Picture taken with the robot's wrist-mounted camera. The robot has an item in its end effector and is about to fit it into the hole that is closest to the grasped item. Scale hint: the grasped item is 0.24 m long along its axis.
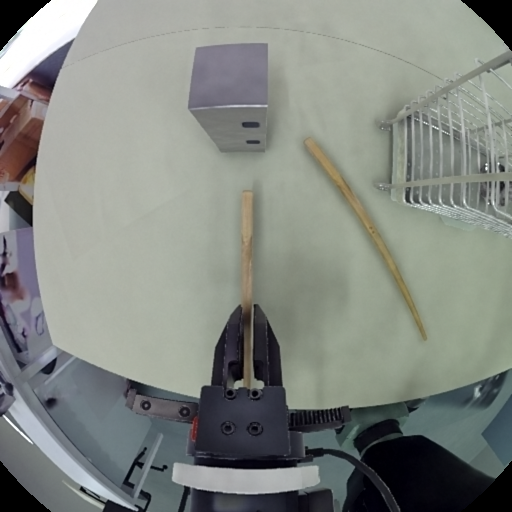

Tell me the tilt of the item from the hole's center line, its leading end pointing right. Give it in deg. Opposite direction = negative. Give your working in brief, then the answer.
Leading end at [247, 190]
50 mm back along its center line: [246, 264]
If it were straight, that would be at [246, 264]
The difference has a component of 0.4 px right
At about 1.45 px/mm, that's 0.4 / 1.45 = 0.3 mm
Its rear end leans asin(0.3 / 50) = 0° that way
Answer: 0
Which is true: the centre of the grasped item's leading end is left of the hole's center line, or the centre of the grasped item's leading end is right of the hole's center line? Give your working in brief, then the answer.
Leading end at [247, 190], hole at [253, 142]
Gap along the axis ≈ 33.4 mm
Pushed straight in, it lands at [248, 142]
Its miss has a component of 4.5 px left
Scale that way ≈ 1.5 px/mm
Offset = 4.5 / 1.5 = 3.0 mm
Answer: Left
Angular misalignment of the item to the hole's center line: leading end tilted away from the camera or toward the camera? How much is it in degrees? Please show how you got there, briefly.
If it were straight, the item would be seen about 85° from end-on
It's seen about 84° from end-on
Its rear end leans 85 - 84 = 1° toward the camera, so its leading end points away from the camera
Answer: Away, 1°
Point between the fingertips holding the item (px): [246, 308]
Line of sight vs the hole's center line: 73°
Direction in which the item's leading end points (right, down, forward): [0.01, -0.98, -0.19]
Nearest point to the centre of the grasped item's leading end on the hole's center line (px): [252, 190]
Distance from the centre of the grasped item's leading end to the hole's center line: 3.4 mm
